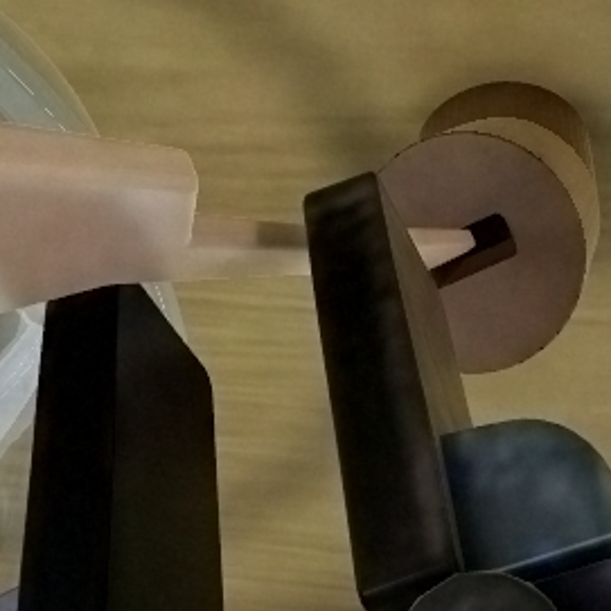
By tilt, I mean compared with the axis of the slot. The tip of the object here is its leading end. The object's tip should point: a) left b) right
a
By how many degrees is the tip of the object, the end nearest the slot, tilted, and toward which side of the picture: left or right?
2.9° to the right
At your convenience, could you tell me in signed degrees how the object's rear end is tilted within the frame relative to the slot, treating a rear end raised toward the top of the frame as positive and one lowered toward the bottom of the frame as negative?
+9.1°
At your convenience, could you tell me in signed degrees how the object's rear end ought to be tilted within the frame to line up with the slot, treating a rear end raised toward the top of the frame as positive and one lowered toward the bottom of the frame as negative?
-9.1°
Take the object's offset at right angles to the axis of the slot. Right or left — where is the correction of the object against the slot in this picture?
Right
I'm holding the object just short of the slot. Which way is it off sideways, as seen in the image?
Left.
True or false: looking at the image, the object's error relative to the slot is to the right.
False
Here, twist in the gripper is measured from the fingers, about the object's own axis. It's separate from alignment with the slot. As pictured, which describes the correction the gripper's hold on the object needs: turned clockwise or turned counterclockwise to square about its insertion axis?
It needs to be turned clockwise.
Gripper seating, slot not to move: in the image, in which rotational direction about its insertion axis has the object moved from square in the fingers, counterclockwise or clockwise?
Counterclockwise
